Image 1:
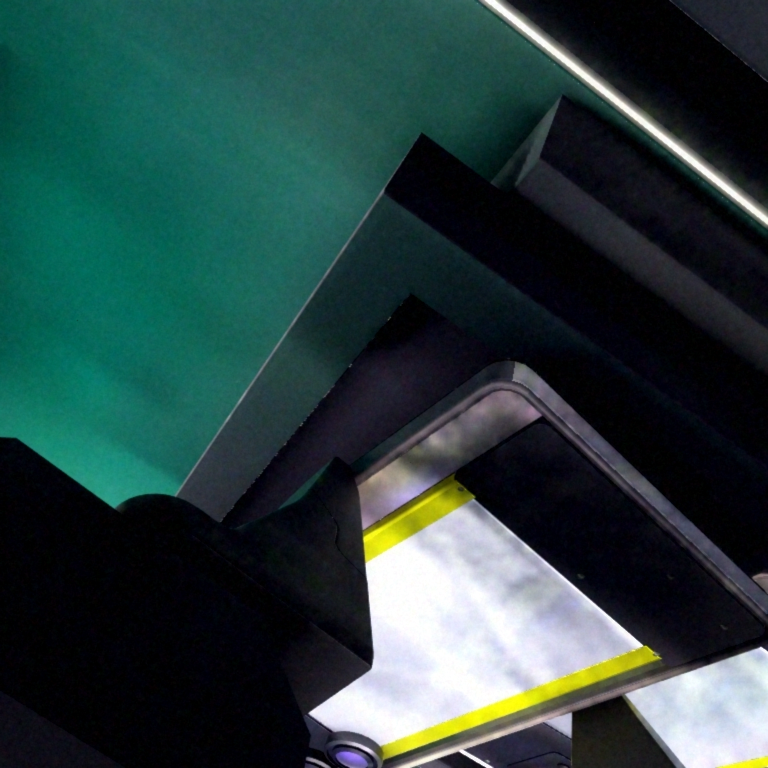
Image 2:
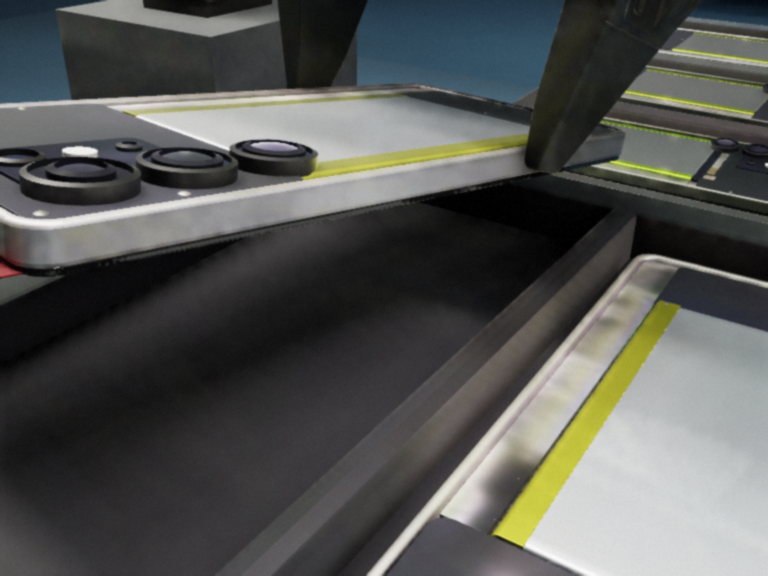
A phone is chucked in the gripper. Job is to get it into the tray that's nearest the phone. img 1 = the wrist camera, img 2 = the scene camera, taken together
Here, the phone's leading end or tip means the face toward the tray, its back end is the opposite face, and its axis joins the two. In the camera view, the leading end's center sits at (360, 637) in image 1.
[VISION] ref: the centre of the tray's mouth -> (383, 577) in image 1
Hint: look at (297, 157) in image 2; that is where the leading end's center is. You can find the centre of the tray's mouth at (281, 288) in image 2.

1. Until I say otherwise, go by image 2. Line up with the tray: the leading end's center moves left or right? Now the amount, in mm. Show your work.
Leading end at (297, 157), tray at (281, 288)
Gap along the axis ≈ 26.2 mm
Pushed straight in, it lands at (302, 260)
Its miss has a component of 22.1 px right
Scale that way ≈ 4.26 px/mm
Offset = 22.1 / 4.26 = 5.2 mm
Answer: 5.2 mm left

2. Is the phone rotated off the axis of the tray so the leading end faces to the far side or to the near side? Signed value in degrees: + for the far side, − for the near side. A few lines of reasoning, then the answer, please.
Leading end at (297, 157)
10 mm back along its center line: (300, 113)
If it were straight, that would be at (295, 114)
The difference has a component of 1.5 px to the far side
At about 1.34 px/mm, that's 1.5 / 1.34 = 1.1 mm
Its back end leans asin(1.1 / 10) = 6° that way, so its leading end points to the near side
Answer: -6

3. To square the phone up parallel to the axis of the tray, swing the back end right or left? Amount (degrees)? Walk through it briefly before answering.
Leading end at (297, 157)
10 mm back along its center line: (300, 113)
If it were straight, that would be at (295, 114)
The difference has a component of 4.7 px right
At about 4.51 px/mm, that's 4.7 / 4.51 = 1.0 mm
Its back end leans asin(1.0 / 10) = 6° that way, so its leading end points left
Answer: 6° left

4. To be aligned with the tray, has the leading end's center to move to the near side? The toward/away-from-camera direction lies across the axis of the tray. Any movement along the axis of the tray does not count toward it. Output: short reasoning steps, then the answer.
Image 2: leading end at (297, 157), tray at (281, 288)
Image 1: leading end at (360, 637), tray at (383, 577)
Let g be the gap along the axis, d the offset away from image 2's camera, and s the offset to the right in image 2
s ≈ 5.2 mm
In image 2 it looks 29.5 mm out along the axis: 0.88 g + 0.48 d - 0.01 s = 29.5
In image 1 it looks 15.2 mm out along the axis: 0.86 g - 0.47 d - 0.19 s = 15.2
Solving: g = 26.2 mm, d = 13.5 mm
Answer: Yes

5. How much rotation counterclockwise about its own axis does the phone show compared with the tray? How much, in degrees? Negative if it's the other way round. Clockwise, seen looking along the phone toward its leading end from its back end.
-10
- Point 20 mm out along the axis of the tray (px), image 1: (359, 640)
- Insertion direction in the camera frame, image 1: [0.31, -0.65, 0.69]
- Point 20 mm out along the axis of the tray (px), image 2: (276, 207)
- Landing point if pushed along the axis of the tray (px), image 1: (392, 550)
